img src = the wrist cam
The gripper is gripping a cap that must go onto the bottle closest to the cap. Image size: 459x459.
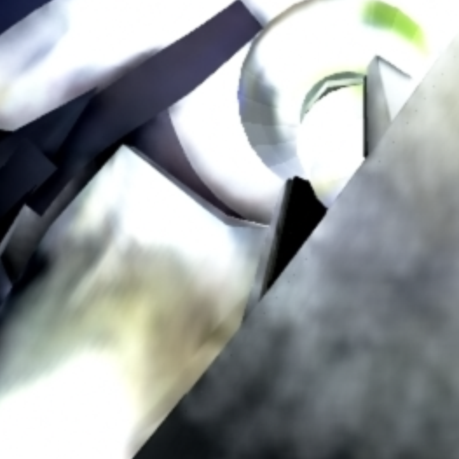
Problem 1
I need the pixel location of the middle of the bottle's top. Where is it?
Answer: [350, 126]
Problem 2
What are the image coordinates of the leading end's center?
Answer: [353, 132]
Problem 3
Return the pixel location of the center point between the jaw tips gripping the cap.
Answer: [368, 151]
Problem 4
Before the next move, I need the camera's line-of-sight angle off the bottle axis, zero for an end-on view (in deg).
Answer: 10.1°
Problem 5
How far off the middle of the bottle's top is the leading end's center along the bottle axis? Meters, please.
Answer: Can't tell exactly from nearly end-on: probably 0.0020 to 0.0240 m. A look from the side would help.
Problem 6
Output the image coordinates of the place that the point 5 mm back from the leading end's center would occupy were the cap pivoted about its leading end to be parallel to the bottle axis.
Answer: [354, 136]
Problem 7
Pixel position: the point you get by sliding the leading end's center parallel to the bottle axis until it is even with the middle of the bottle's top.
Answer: [351, 125]
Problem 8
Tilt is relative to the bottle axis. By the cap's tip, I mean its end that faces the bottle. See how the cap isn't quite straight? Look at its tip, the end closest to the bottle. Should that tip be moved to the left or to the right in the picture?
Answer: Right
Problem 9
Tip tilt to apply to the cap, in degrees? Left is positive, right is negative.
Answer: -11.4°
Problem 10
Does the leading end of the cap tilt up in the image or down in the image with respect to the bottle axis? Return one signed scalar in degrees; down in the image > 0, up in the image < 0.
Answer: -20.5
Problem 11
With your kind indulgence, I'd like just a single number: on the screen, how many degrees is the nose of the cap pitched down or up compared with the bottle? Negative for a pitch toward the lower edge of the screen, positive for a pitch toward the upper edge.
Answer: +20.5°
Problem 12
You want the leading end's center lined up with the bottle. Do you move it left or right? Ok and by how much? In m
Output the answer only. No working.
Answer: Left, 0.0003 m
